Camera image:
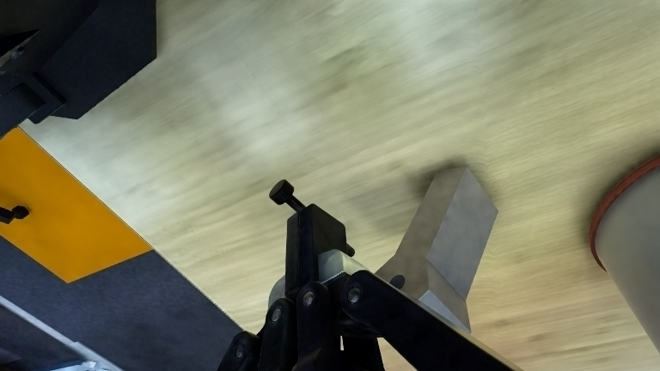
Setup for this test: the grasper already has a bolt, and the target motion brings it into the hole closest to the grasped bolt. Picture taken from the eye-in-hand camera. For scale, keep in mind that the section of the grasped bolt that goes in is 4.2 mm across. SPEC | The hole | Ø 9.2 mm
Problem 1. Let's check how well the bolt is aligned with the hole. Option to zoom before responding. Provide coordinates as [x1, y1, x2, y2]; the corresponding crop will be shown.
[330, 230, 430, 330]
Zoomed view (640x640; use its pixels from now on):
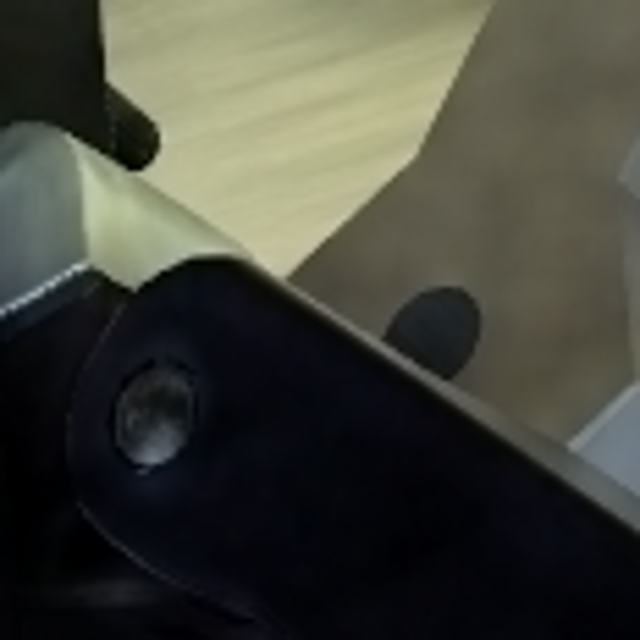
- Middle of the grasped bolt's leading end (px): [144, 153]
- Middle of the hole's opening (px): [429, 339]
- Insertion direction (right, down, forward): [0.63, 0.65, 0.42]
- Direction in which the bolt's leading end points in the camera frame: [0.67, 0.63, 0.39]
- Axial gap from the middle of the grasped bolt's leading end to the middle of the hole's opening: 31 mm
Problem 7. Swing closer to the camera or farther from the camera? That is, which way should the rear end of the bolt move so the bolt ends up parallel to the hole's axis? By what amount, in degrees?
Hard to tell from this view: somewhere between 10° closer and 21° farther. I'd look again from closer, or from another side.
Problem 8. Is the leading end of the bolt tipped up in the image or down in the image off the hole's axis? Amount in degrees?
Hard to tell from this view: probably between 18° up and 12° down. I'd look again from closer, or from another side.
